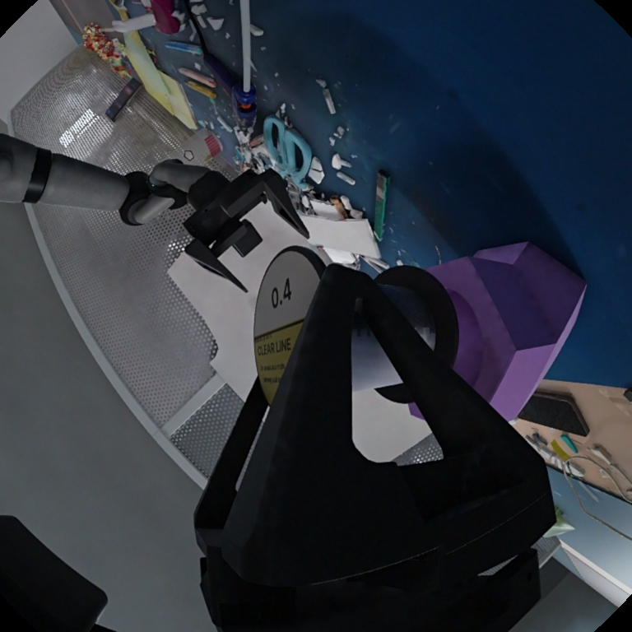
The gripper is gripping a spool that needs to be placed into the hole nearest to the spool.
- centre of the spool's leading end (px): (400, 334)
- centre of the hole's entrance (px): (437, 347)
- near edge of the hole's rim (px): (482, 344)
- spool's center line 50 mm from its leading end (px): (314, 337)
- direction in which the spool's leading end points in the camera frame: [0.86, 0.02, 0.52]
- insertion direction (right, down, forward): [0.95, -0.01, 0.30]
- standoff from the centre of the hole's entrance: 38.3 mm
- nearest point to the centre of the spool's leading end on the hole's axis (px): (385, 351)
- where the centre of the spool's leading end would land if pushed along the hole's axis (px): (455, 331)

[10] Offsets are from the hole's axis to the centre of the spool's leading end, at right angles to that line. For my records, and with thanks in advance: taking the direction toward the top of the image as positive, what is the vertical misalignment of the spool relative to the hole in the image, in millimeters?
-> +8.3 mm

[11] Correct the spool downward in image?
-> Yes

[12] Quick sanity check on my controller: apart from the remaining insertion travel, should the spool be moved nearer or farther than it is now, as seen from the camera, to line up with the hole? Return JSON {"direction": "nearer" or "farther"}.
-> {"direction": "farther"}

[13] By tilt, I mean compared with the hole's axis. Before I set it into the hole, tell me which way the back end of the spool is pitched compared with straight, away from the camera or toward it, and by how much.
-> Toward the camera by 13.8°

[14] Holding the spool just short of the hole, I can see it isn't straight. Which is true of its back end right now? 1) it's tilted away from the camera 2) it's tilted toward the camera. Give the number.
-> 2
